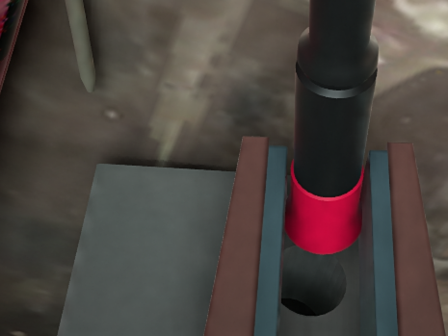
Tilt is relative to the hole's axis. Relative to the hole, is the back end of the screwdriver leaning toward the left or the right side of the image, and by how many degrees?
Toward the left side, 8 degrees

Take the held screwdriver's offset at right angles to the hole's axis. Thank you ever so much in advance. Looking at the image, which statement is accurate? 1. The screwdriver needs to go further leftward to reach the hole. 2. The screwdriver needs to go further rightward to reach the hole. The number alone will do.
2

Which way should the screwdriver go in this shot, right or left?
It should go right.

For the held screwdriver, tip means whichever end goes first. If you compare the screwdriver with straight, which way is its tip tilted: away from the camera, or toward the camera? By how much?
Away from the camera, 8 degrees

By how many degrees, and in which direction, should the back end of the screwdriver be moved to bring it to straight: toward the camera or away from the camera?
8°, away from the camera

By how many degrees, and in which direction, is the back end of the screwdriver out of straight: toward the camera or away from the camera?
8°, toward the camera
